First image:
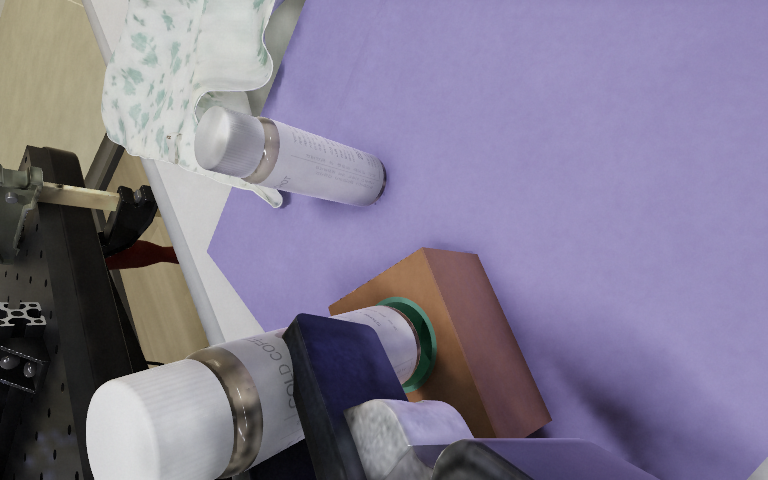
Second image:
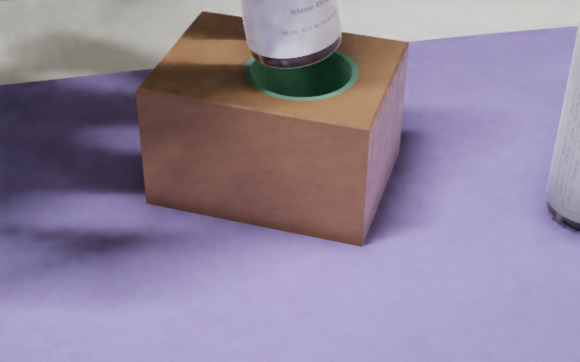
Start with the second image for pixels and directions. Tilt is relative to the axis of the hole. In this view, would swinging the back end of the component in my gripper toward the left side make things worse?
Yes

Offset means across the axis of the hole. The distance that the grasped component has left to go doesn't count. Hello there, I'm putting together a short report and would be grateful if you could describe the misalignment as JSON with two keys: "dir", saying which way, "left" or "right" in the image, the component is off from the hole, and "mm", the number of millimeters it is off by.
{"dir": "left", "mm": 1.4}

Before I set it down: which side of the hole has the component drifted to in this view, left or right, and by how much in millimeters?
Left, 1.4 millimeters

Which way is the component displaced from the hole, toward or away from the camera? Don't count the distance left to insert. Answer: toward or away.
toward

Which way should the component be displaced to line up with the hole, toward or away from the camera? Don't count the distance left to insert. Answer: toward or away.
away
